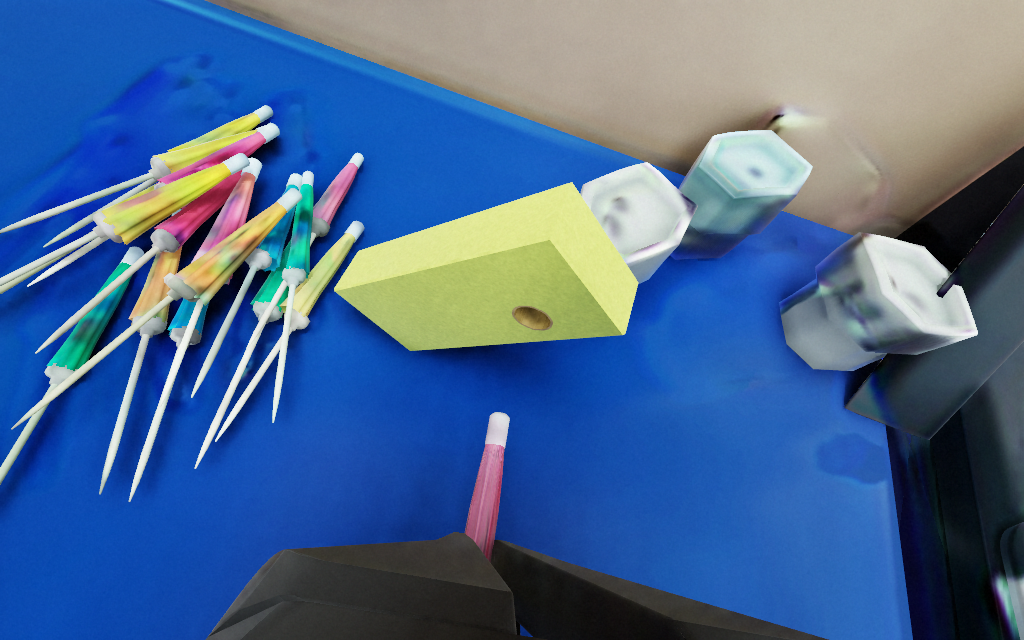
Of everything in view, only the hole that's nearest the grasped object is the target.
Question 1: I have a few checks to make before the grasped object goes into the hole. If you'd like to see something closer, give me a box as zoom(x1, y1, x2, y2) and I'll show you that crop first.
zoom(350, 240, 660, 550)
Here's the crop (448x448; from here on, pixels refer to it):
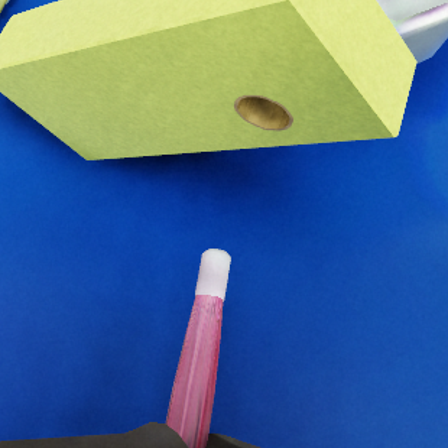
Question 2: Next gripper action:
Swing the grasped object's rear end 10 degrees left, pivoting on its leading end. Then slide it straight in.
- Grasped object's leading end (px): [217, 250]
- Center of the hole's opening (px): [263, 113]
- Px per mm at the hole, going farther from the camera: 2.6
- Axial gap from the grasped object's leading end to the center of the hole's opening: 29.1 mm
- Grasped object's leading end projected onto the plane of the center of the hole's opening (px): [268, 114]
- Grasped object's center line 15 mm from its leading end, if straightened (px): [186, 334]
